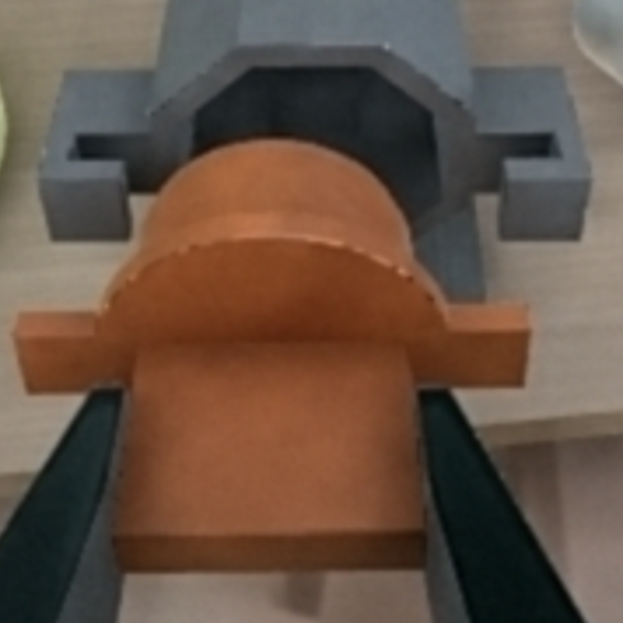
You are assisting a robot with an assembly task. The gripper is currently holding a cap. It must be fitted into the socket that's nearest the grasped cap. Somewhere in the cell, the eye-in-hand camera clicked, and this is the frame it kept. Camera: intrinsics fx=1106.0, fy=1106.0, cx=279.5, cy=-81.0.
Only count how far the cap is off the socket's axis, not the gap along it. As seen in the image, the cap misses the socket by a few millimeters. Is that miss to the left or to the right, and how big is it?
To the left, 6 mm
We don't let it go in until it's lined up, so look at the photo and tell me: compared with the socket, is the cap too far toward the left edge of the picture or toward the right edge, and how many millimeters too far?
Toward the left edge, 6 mm
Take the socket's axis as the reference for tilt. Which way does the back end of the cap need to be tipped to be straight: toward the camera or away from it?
The back end needs to be tipped away from the camera.
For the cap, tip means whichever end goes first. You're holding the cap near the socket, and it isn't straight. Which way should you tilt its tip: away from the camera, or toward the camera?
toward
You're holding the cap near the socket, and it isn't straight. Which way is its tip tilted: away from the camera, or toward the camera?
away
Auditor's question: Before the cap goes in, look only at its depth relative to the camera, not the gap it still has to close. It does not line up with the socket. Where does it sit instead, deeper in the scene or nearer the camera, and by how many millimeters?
Deeper in the scene, 3 mm
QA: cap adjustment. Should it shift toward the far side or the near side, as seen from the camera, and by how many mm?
Near side, 3 mm
